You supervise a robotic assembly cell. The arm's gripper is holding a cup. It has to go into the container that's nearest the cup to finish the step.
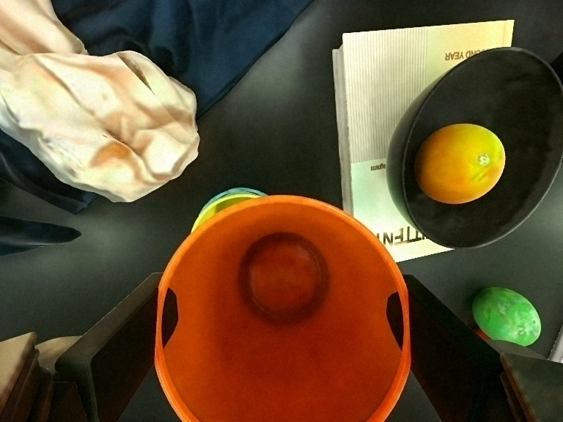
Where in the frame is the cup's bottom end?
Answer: (283,276)
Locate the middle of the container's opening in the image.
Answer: (243,245)
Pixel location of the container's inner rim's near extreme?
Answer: (231,198)
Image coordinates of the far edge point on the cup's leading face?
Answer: (291,317)
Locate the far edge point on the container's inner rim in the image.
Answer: (255,286)
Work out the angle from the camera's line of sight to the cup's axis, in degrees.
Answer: 9°
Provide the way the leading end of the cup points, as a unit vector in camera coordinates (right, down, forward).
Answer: [0.01, 0.11, 0.99]
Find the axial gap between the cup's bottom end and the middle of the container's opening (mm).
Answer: 33.8 mm
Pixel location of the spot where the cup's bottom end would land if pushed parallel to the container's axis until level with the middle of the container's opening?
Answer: (274,254)
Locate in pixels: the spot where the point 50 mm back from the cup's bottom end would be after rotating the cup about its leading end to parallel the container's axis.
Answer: (304,333)
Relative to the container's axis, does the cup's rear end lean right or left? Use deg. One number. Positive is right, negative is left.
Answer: -7
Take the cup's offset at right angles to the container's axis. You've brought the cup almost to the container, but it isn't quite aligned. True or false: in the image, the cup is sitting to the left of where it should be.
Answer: False
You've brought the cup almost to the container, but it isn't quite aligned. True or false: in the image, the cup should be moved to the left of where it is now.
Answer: True
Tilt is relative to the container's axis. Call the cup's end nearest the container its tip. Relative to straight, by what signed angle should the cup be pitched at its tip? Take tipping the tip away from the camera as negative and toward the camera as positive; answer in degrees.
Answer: +22°
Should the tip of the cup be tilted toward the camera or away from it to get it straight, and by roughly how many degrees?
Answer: Toward the camera, 22°
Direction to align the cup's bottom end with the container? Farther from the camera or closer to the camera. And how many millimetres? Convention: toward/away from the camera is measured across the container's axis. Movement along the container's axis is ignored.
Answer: Closer, 14.6 mm
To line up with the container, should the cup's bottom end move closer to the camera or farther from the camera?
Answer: Closer
